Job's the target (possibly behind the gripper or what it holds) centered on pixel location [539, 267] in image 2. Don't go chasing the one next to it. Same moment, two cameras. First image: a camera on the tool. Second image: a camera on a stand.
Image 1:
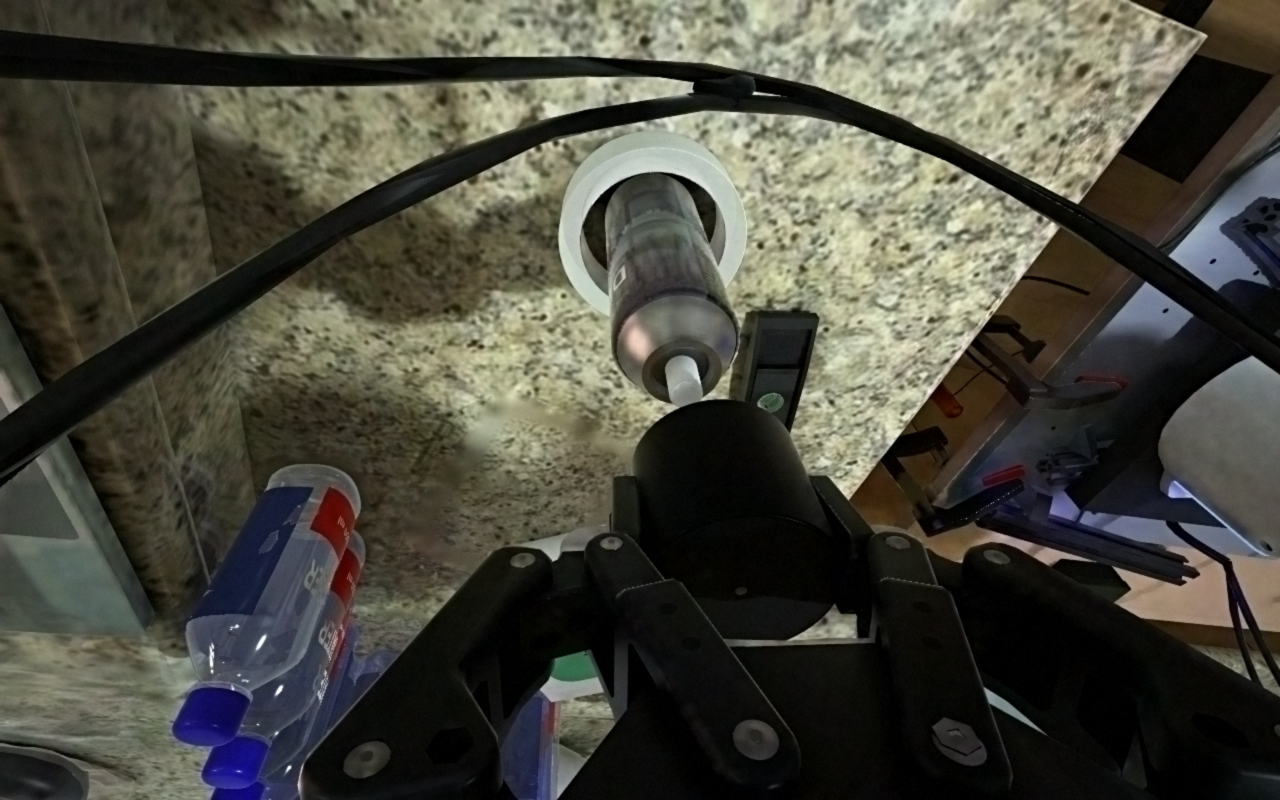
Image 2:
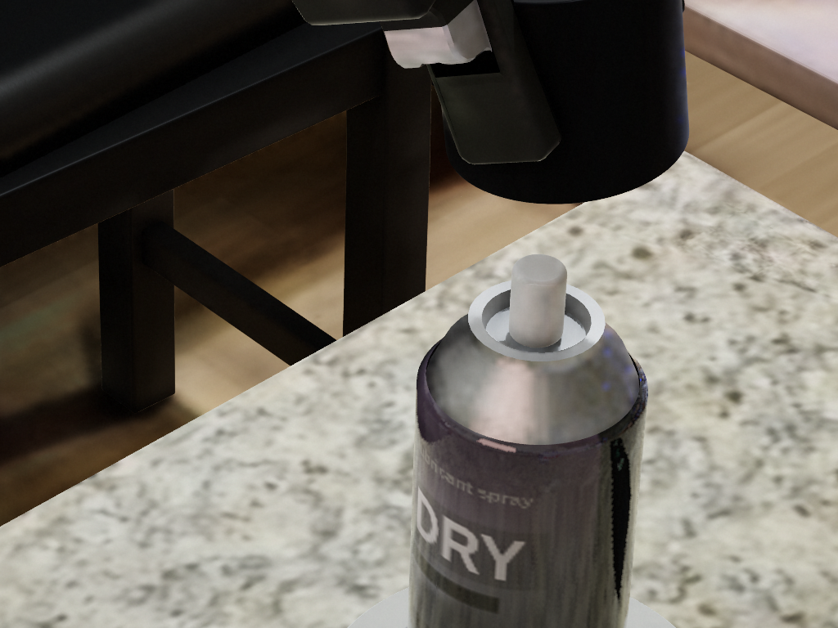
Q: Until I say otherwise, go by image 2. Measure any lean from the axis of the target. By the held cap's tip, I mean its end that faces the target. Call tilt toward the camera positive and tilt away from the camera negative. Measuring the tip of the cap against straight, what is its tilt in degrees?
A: +2°
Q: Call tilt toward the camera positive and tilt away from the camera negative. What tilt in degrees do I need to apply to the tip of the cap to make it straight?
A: -2°
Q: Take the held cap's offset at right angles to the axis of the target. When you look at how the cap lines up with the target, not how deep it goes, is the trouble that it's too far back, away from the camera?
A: Yes
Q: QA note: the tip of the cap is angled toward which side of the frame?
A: Right
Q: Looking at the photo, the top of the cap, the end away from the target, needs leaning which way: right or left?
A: right
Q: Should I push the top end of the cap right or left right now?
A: Right
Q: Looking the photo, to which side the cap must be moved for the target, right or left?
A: Left
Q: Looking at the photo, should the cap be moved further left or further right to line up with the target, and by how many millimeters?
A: Further left, 4.0 mm
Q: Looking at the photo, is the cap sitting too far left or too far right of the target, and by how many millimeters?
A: Too far right, 4.0 mm
